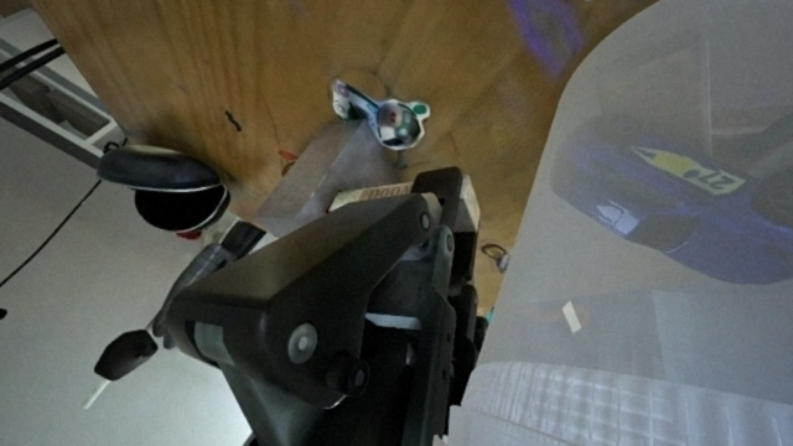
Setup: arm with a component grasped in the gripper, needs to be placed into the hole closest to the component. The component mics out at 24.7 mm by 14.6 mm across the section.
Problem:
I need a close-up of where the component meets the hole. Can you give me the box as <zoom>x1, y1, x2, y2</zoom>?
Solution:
<zoom>230, 110, 470, 350</zoom>
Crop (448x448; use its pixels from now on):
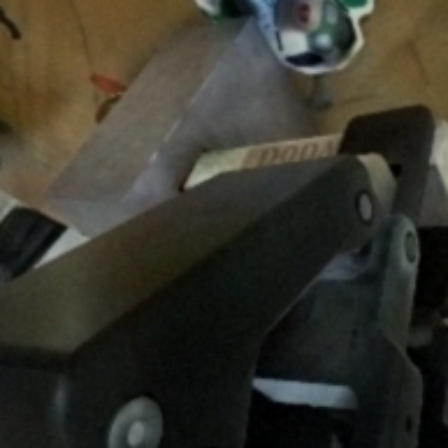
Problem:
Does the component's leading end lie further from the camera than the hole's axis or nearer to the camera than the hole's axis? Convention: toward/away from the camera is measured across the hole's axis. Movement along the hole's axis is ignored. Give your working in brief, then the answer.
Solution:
Leading end at (214, 195), hole at (215, 196)
Gap along the axis ≈ 1.6 mm
Pushed straight in, it lands at (210, 195)
Its miss has a component of 5.5 px nearer to the camera
Scale that way ≈ 2.22 px/mm
Offset = 5.5 / 2.22 = 2.5 mm
Answer: nearer
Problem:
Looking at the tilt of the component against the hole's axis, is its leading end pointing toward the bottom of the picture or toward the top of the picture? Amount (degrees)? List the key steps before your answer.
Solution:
Leading end at (214, 195)
50 mm back along its center line: (358, 183)
If it were straight, that would be at (352, 202)
The difference has a component of 19.0 px toward the top of the picture
At about 3.75 px/mm, that's 19.0 / 3.75 = 5.1 mm
Its back end leans asin(5.1 / 50) = 6° that way, so its leading end points toward the bottom of the picture
Answer: 6° down
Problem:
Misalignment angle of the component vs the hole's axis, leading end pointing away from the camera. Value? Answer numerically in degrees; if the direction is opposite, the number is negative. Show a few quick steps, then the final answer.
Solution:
If it were straight, the component would be seen about 46° from end-on
It's seen about 50° from end-on
Its back end leans 50 - 46 = 4° further from the camera, so its leading end points nearer to the camera
Answer: -4
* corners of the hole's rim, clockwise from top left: (205, 146), (248, 201), (226, 242), (177, 189)
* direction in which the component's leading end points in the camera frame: [-0.87, 0.05, 0.50]
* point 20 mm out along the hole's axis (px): (264, 198)
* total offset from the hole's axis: 2.5 mm
